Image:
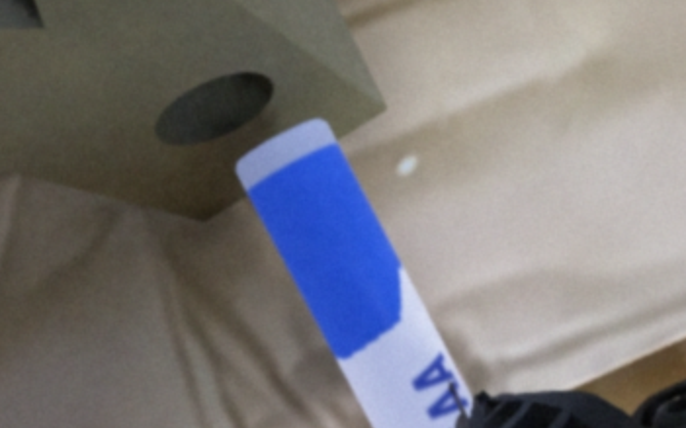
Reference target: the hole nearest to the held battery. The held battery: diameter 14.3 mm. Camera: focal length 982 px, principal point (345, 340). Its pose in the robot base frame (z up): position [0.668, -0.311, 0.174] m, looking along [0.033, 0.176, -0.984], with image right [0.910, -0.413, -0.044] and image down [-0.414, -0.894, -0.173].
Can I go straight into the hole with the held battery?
No. Swing the held battery's tail end 3 deg left and 14 deg toward the camera, pivoting on its leading end. Move the held battery 6.2 mm left. Then push it straight in.
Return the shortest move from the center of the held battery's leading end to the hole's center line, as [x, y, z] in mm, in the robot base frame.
[-6.2, 0.0, -0.3]
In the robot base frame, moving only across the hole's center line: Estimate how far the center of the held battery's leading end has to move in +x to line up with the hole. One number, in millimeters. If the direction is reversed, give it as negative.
-6.2
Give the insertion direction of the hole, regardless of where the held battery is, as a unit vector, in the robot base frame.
[0.00, 1.00, 0.00]
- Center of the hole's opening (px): (215, 110)
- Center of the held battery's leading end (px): (277, 140)
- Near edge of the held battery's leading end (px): (276, 133)
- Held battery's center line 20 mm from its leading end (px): (345, 268)
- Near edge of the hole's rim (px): (201, 84)
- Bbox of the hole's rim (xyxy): [155, 72, 273, 145]
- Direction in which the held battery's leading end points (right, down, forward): [-0.47, -0.88, -0.07]
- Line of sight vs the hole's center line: 65 deg
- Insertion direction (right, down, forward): [-0.41, -0.89, 0.18]
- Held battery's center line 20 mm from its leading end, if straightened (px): (337, 267)
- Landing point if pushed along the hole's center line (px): (254, 91)
